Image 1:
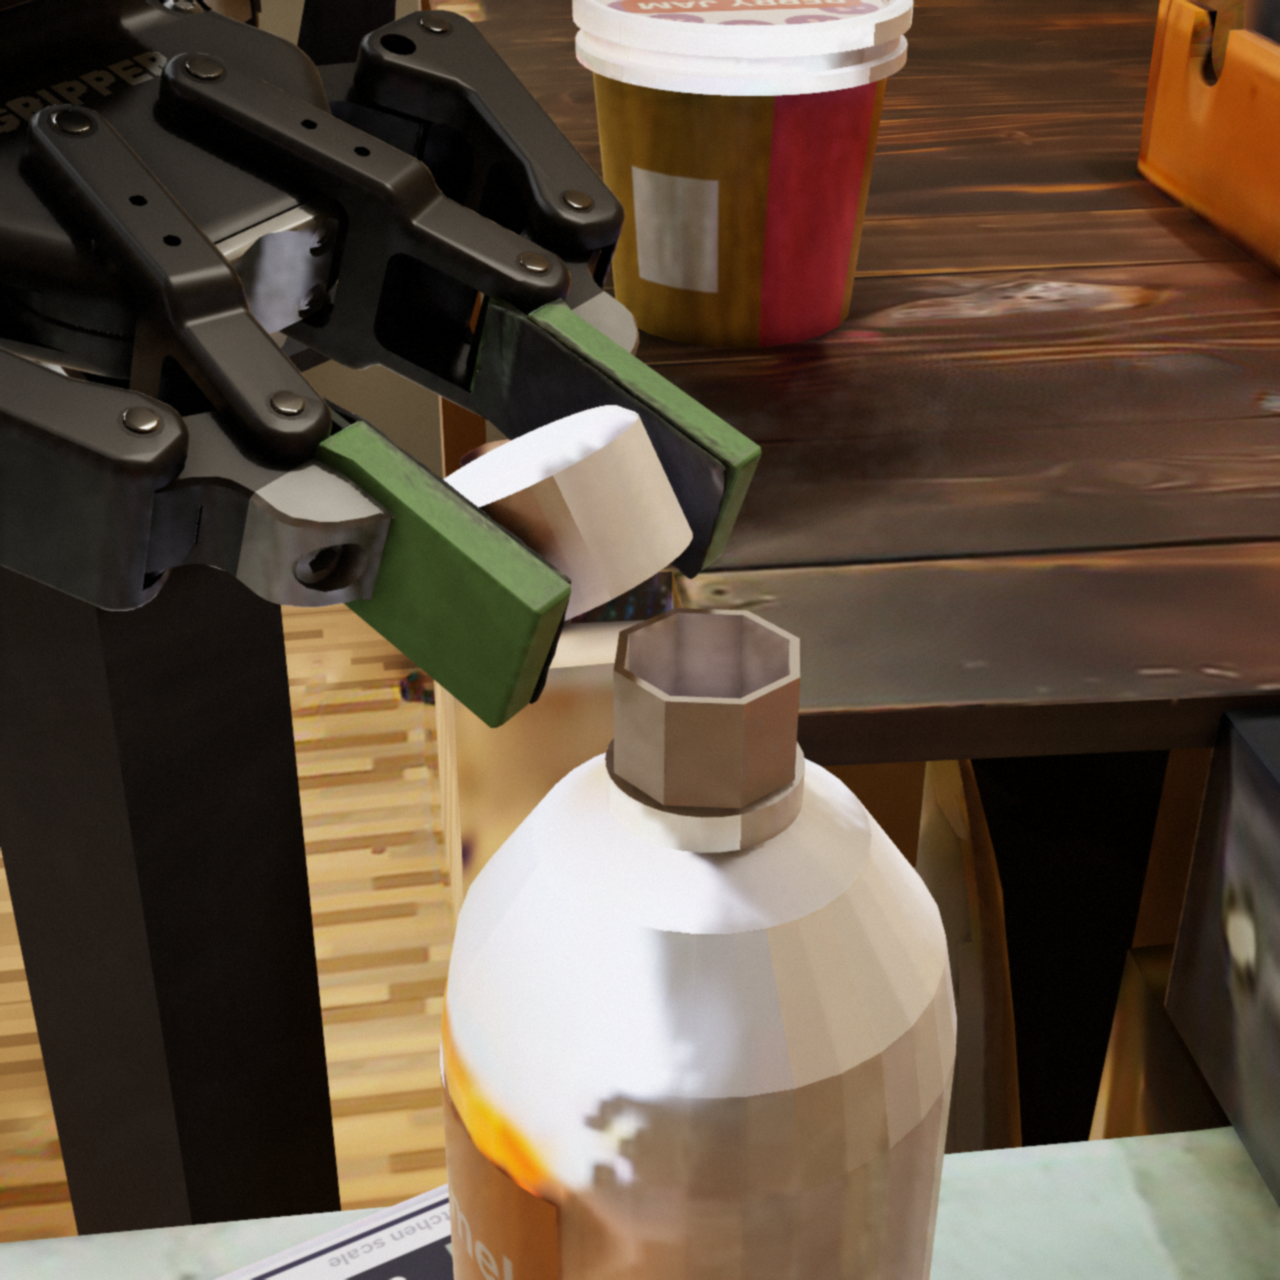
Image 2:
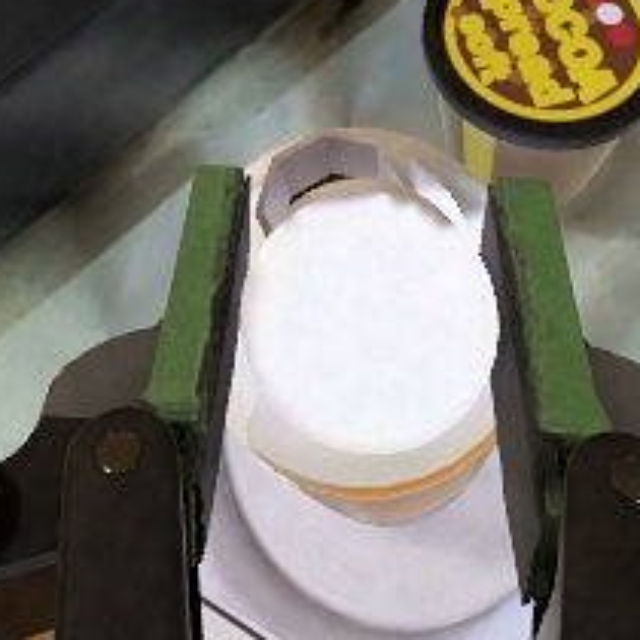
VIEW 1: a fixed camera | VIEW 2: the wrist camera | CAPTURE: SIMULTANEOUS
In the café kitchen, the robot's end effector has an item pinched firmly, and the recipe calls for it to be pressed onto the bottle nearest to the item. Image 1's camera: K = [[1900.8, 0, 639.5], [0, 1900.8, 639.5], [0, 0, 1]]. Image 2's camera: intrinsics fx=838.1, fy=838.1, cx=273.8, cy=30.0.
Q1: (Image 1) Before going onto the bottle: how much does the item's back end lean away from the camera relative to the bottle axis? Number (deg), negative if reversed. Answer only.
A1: 14
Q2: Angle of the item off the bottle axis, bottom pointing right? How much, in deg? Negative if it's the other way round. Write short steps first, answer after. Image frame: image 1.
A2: Bottom at [585, 582]
20 mm back along its center line: [524, 454]
If it were straight, that would be at [583, 452]
The difference has a component of 61.4 px left
At about 7.35 px/mm, that's 61.4 / 7.35 = 8.4 mm
Its back end leans asin(8.4 / 20) = 25° that way, so its bottom points right
=> 25
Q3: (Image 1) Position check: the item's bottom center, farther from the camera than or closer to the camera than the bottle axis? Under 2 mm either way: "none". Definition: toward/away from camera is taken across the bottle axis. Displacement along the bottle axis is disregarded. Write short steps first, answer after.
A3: Image 1: bottom at [585, 582], bottle at [707, 654]
Image 2: bottom at [364, 288], bottle at [334, 200]
Let g be the gap along the axis, d the offset away from image 1's camera, and s the offset to the right in image 1
s ≈ -17.2 mm
In image 1 it looks 9.6 mm out along the axis: 0.86 g + 0.51 d + 0.02 s = 9.6
In image 2 it looks 1.4 mm across the axis (right is positive): -0.93 d - 0.37 s = 1.4
Solving: g = 8.4 mm, d = 5.3 mm
=> Farther
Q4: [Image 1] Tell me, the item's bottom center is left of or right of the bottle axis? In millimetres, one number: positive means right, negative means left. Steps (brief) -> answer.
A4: Bottom at [585, 582], bottle at [707, 654]
Gap along the axis ≈ 8.3 mm
Pushed straight on, it lands at [585, 634]
Its miss has a component of 121.9 px left
Scale that way ≈ 7.09 px/mm
Offset = 121.9 / 7.09 = 17.2 mm
=> -17.2
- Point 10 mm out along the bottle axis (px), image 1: [709, 591]
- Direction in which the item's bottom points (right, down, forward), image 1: [0.41, 0.87, 0.26]
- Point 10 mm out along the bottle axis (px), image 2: [329, 177]
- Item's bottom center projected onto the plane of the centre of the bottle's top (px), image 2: [367, 303]
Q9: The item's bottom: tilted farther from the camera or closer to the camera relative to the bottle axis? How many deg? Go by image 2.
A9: 28° farther
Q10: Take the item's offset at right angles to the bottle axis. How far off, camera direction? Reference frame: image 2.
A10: 17.9 mm too close to the camera.
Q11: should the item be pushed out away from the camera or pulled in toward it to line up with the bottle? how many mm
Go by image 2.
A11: pushed out away from the camera, 17.9 mm
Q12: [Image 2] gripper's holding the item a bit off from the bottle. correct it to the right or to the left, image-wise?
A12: to the left
